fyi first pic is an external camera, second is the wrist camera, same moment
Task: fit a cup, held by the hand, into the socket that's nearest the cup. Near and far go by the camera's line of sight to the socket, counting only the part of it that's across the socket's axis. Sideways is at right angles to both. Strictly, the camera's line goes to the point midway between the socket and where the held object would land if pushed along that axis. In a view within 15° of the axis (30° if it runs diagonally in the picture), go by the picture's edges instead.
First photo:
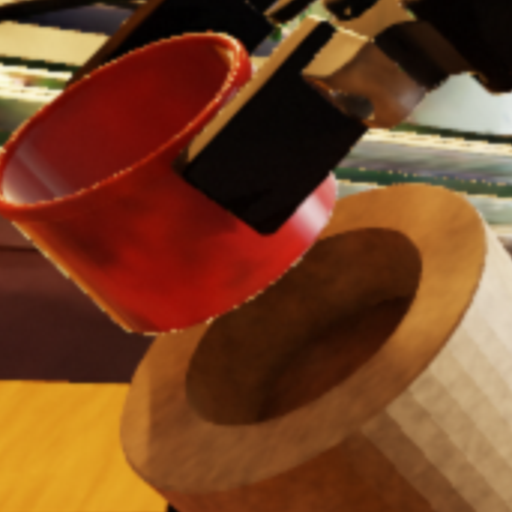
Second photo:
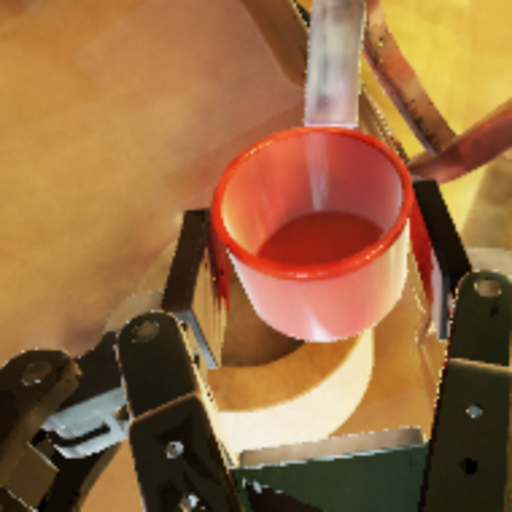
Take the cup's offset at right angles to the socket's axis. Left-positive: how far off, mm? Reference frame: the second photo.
-24.8 mm
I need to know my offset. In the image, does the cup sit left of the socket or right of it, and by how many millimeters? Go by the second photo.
Right of it, 24.8 mm
